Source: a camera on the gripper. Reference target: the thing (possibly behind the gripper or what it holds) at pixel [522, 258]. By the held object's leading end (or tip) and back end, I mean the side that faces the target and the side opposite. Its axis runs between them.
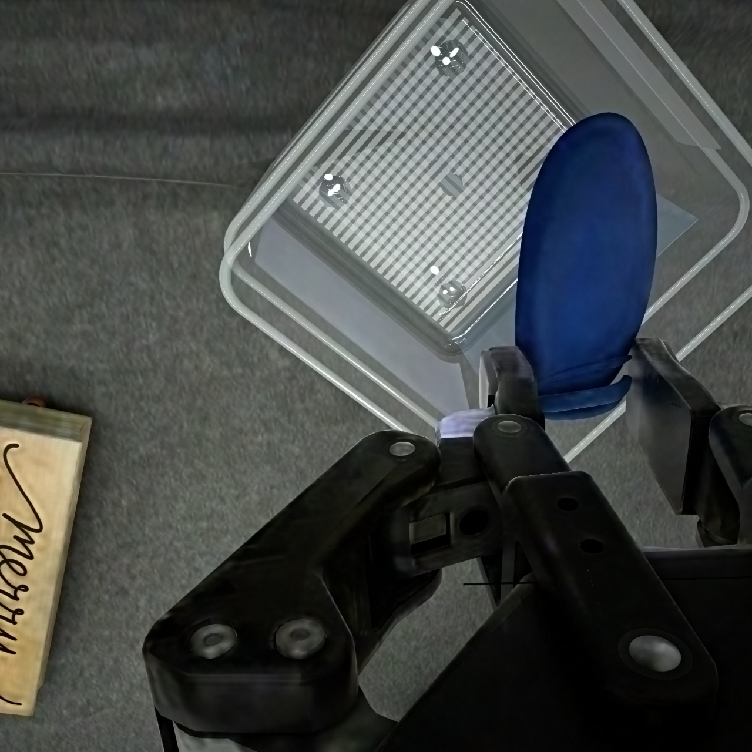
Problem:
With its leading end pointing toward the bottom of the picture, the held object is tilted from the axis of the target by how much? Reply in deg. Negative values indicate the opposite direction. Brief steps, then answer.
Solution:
Leading end at (584, 275)
10 mm back along its center line: (597, 286)
If it were straight, that would be at (603, 291)
The difference has a component of 5.6 px toward the top of the picture
At about 4.74 px/mm, that's 5.6 / 4.74 = 1.2 mm
Its back end leans asin(1.2 / 10) = 7° that way, so its leading end points toward the bottom of the picture
Final answer: 7

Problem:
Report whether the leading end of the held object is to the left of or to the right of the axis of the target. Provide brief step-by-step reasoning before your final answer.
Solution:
Leading end at (584, 275), target at (522, 258)
Gap along the axis ≈ 10.1 mm
Pushed straight in, it lands at (568, 260)
Its miss has a component of 46.6 px to the right
Scale that way ≈ 4.33 px/mm
Offset = 46.6 / 4.33 = 10.8 mm
Final answer: right

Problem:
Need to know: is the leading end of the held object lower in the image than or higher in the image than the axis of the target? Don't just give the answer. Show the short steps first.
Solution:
Leading end at (584, 275), target at (522, 258)
Gap along the axis ≈ 10.1 mm
Pushed straight in, it lands at (568, 260)
Its miss has a component of 3.9 px toward the bottom of the picture
Scale that way ≈ 4.33 px/mm
Offset = 3.9 / 4.33 = 0.9 mm
Final answer: lower

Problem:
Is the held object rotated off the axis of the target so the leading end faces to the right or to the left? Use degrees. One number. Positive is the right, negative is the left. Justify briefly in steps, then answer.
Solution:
Leading end at (584, 275)
10 mm back along its center line: (597, 286)
If it were straight, that would be at (603, 291)
The difference has a component of 6.3 px to the left
At about 4.78 px/mm, that's 6.3 / 4.78 = 1.3 mm
Its back end leans asin(1.3 / 10) = 7° that way, so its leading end points to the right
Final answer: 7

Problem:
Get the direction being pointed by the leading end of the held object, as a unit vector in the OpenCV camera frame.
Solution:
[0.01, -0.34, 0.94]

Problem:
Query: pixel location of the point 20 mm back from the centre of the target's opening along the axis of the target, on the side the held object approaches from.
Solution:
(551, 289)

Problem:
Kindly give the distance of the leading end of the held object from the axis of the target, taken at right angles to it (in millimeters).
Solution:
10.8 mm
